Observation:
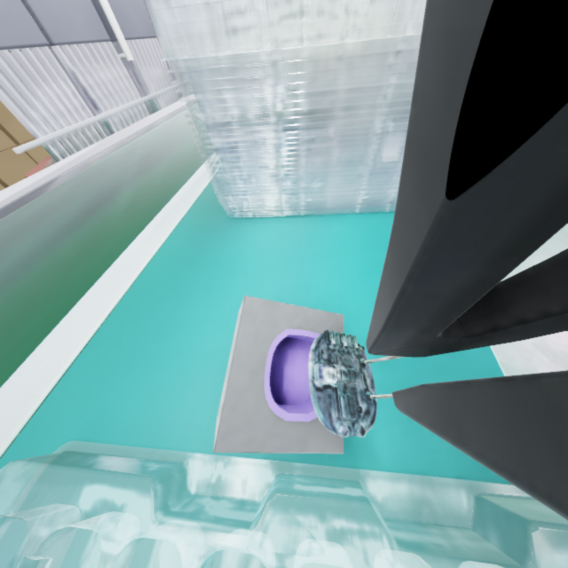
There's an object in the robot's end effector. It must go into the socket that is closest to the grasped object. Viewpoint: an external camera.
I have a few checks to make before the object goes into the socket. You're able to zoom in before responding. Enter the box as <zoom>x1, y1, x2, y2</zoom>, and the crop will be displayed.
<zoom>190, 270, 470, 550</zoom>
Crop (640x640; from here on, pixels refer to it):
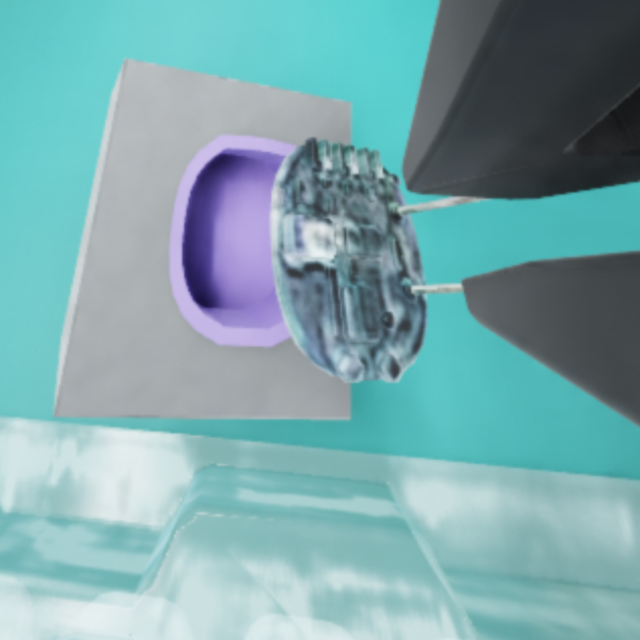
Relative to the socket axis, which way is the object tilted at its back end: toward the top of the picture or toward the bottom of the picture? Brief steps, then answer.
Leading end at (347, 246)
20 mm back along its center line: (512, 220)
If it were straight, that would be at (497, 277)
The difference has a component of 62.3 px toward the top of the picture
At about 14.07 px/mm, that's 62.3 / 14.07 = 4.4 mm
Its back end leans asin(4.4 / 20) = 13° that way, so its leading end points toward the bottom of the picture
Final answer: Up
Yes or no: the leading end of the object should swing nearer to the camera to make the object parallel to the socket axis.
No
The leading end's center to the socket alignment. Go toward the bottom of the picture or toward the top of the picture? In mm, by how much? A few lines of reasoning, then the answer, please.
Leading end at (347, 246), socket at (253, 231)
Gap along the axis ≈ 29.3 mm
Pushed straight in, it lands at (254, 226)
Its miss has a component of 5.3 px toward the top of the picture
Scale that way ≈ 6.19 px/mm
Offset = 5.3 / 6.19 = 0.9 mm
Final answer: Down, 0.9 mm
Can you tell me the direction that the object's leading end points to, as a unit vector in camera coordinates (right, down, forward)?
[-0.43, 0.48, 0.76]
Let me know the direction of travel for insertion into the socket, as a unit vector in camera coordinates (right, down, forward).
[-0.29, 0.32, 0.90]
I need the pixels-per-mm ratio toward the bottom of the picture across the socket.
6.2
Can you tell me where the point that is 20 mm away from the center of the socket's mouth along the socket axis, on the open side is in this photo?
(307, 245)
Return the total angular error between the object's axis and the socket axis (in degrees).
15 degrees
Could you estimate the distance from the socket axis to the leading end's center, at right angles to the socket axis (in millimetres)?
0.9 mm
